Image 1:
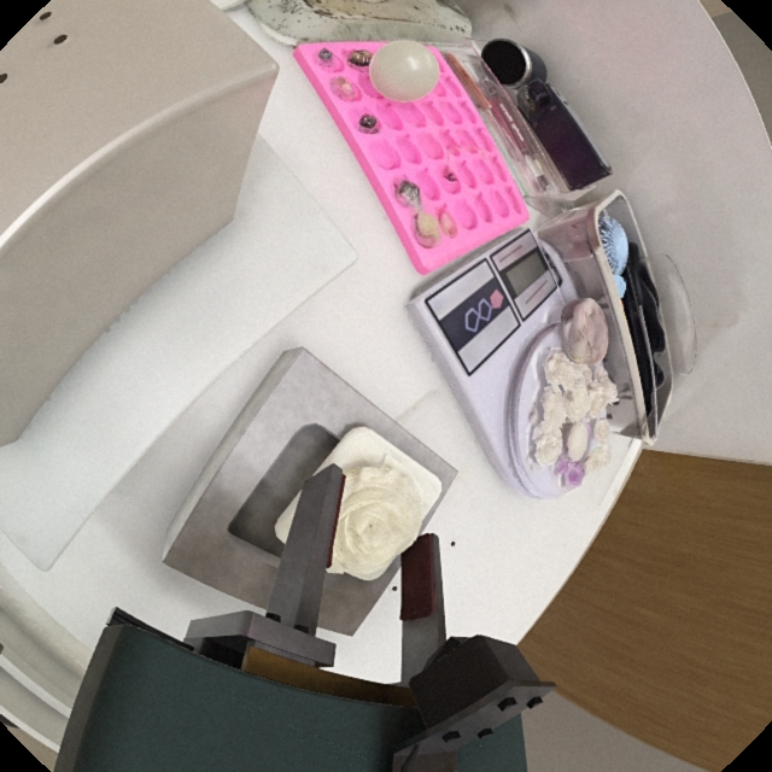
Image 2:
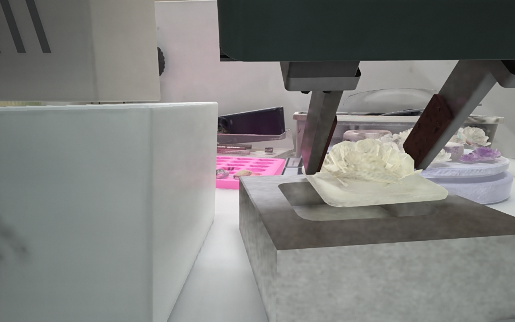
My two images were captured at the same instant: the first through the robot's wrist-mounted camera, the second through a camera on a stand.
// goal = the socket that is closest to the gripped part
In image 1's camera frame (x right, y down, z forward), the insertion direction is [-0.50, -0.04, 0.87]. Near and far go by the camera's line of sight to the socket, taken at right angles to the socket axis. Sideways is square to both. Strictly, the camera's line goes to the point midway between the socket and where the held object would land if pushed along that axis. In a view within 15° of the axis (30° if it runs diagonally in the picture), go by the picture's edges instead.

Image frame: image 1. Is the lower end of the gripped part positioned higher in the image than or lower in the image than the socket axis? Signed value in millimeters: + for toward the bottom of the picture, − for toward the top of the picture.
-14.4

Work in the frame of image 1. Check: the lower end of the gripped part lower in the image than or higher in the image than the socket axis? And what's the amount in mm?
14.4 mm higher

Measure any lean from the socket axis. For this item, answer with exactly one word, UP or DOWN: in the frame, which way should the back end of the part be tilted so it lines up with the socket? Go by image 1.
UP

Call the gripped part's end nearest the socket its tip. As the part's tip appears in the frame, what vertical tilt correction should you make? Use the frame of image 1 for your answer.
Tip tilted down
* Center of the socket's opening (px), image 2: (346, 196)
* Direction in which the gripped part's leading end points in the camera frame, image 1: [-0.43, -0.09, 0.90]

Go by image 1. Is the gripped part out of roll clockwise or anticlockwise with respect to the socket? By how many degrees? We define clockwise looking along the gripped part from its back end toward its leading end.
0.8° clockwise
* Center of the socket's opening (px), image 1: (320, 512)
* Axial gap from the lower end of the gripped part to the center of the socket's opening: 3.7 mm
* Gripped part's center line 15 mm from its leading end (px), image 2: (365, 156)
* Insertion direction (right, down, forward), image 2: [-0.01, 0.98, 0.18]
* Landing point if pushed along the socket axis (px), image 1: (359, 505)
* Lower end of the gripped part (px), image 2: (364, 182)
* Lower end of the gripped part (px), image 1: (363, 507)
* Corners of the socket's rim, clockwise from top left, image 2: (270, 182), (374, 179), (449, 214), (303, 221)
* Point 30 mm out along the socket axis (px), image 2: (349, 137)

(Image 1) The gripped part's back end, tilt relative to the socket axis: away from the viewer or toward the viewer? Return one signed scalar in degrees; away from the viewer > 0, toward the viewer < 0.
-0.9
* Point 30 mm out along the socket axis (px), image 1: (347, 539)

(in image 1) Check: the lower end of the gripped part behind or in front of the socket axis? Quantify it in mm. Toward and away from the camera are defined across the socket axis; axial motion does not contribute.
12.9 mm behind
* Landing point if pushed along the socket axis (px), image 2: (363, 189)
